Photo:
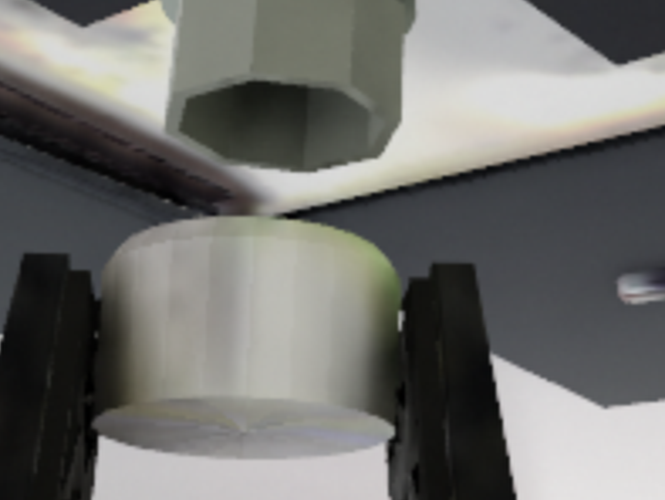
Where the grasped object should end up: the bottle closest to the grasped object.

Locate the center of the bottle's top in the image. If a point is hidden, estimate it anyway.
(282, 126)

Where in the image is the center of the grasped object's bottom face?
(253, 261)

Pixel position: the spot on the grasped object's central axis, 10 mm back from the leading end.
(248, 362)

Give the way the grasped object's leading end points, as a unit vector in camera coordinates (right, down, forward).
[0.00, -0.90, 0.44]

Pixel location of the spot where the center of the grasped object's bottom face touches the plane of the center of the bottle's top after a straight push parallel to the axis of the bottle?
(261, 156)

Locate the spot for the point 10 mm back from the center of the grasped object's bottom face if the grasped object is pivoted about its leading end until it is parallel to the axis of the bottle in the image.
(246, 362)

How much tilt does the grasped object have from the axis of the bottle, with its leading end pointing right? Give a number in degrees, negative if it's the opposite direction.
-1

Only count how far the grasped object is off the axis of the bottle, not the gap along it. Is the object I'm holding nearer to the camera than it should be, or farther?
It's farther than it should be.

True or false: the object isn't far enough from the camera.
False

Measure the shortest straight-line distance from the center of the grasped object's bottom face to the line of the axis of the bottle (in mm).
8.0
